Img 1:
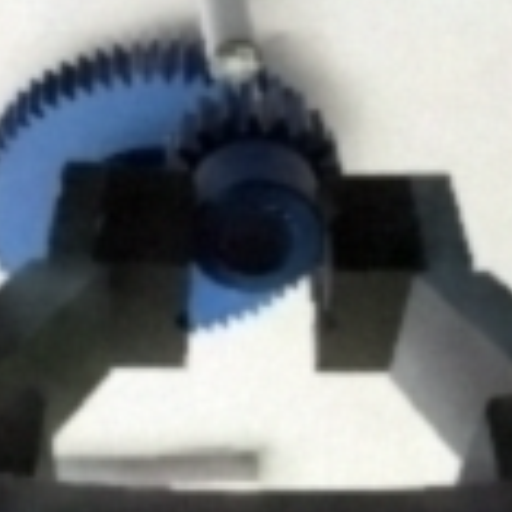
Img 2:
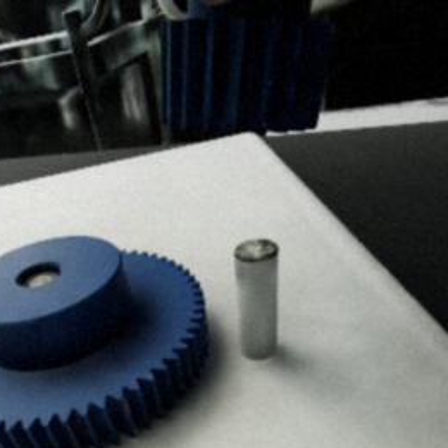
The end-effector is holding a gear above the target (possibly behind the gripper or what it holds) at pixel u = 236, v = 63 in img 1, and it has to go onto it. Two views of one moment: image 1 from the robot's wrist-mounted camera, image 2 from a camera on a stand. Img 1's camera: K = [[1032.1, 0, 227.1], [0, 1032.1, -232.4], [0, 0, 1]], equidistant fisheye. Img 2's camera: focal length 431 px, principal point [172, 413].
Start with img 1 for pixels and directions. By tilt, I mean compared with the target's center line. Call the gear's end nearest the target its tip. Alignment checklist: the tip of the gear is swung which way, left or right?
right
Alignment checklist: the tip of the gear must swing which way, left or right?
left
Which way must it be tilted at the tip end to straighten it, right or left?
left
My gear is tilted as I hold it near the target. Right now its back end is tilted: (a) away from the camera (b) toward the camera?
b
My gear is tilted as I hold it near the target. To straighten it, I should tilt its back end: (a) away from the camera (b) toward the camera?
a
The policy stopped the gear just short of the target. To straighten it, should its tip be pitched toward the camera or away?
Its tip should be pitched toward the camera.
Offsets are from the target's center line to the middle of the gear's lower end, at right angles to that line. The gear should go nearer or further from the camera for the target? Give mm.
Nearer, 2.0 mm.
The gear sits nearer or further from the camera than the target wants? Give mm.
Further, 2.0 mm.
